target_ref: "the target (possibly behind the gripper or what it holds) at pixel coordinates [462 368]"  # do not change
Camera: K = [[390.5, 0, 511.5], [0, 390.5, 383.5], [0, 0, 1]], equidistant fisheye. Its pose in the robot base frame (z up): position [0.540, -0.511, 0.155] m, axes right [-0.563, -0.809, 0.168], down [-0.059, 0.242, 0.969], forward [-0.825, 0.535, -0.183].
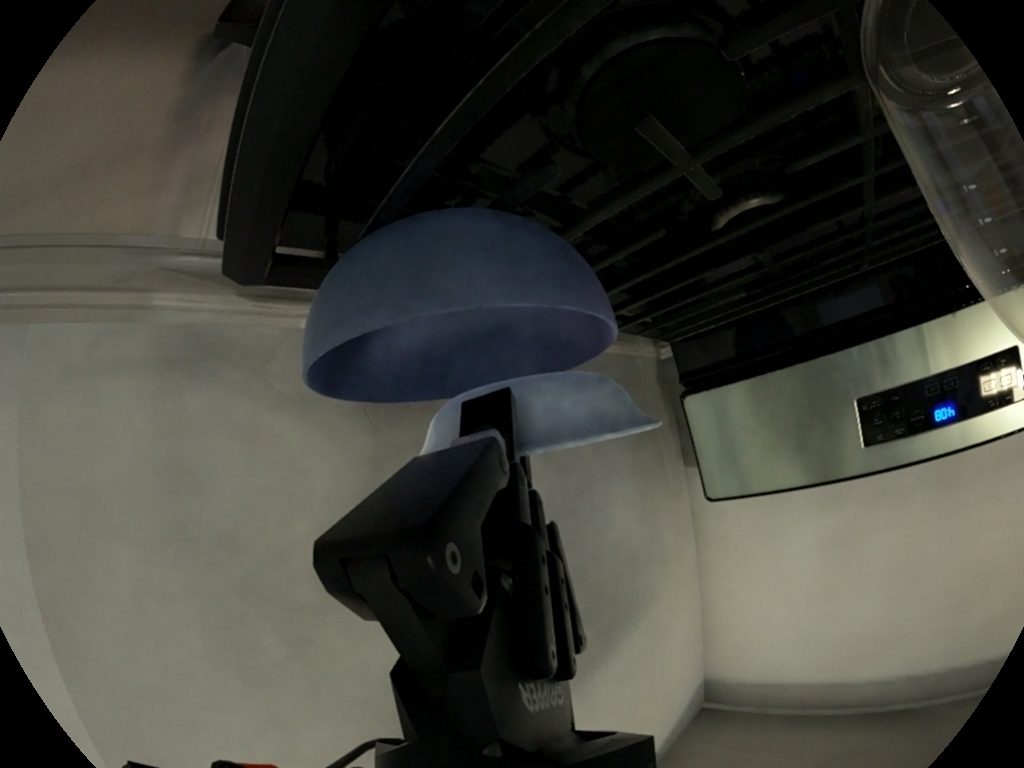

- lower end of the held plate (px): (523, 386)
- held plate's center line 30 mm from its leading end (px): (533, 440)
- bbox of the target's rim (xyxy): [306, 306, 613, 401]
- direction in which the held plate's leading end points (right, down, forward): [-0.17, -0.97, 0.15]
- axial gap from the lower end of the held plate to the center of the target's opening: 14.0 mm
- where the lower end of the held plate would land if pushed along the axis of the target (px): (518, 361)
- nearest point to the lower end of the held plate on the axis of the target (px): (465, 394)
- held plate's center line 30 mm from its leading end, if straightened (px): (532, 440)

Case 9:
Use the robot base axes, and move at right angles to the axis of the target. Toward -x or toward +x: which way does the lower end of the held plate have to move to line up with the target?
+x

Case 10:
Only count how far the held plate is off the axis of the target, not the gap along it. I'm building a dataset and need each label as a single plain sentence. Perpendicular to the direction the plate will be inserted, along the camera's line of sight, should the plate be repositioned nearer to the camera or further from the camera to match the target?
It should be repositioned nearer to the camera.

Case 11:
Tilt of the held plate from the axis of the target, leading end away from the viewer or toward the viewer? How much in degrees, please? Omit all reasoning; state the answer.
toward, 2 degrees

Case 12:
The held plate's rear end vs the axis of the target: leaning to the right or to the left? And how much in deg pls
0 degrees

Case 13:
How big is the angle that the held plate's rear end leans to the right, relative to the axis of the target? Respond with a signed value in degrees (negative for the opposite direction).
0

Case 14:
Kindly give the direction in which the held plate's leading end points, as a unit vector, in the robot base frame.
[0.03, -0.01, -1.00]

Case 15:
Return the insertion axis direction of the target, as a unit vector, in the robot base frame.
[0.00, 0.00, -1.00]
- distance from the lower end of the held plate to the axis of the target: 31.5 mm
